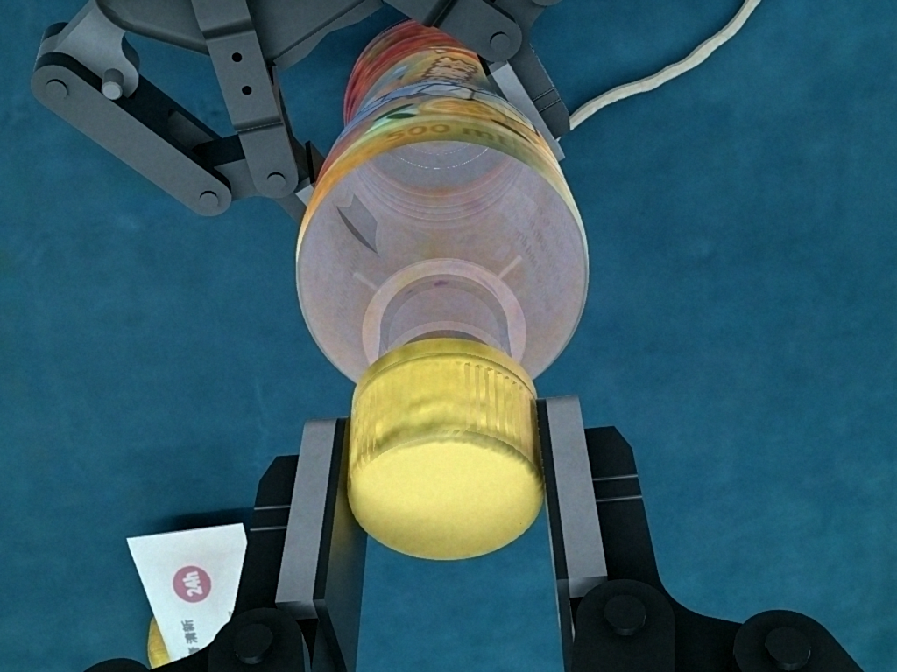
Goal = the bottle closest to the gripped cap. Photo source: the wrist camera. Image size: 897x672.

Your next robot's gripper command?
Swing the gripped cap's tail end 14 degrees nearer to the camera, pivoting on its leading end. Shift the gripped cap 0.005 m further from the camera. Then push it straight on.

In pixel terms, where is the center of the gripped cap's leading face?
(445, 408)

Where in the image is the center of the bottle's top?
(445, 384)

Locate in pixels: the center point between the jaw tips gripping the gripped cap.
(448, 475)

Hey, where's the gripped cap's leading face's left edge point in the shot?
(352, 409)

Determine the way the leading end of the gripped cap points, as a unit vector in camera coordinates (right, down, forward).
[-0.01, -0.64, 0.76]

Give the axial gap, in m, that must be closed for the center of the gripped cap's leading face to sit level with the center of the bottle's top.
0.017 m

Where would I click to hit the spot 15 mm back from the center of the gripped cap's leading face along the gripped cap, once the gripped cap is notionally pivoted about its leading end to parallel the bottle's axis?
(445, 458)

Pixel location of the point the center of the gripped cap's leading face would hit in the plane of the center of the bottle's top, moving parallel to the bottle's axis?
(444, 362)
